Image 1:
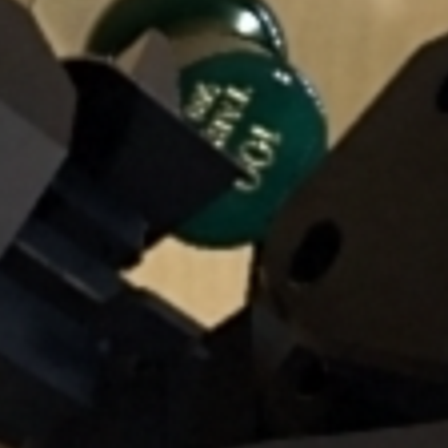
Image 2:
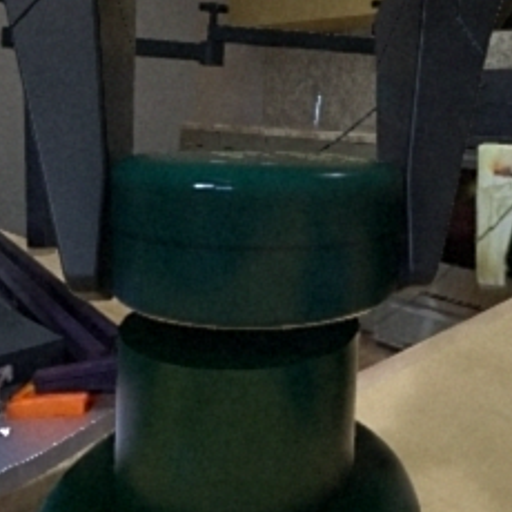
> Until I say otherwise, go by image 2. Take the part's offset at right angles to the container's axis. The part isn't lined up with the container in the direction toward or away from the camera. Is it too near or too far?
Too far

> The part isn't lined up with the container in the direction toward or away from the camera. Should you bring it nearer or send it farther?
Nearer

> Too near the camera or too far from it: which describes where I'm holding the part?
Too far from it.

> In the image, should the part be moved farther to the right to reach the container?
No

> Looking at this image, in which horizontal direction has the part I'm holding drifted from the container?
To the right.

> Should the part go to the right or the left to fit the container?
It should go to the left.
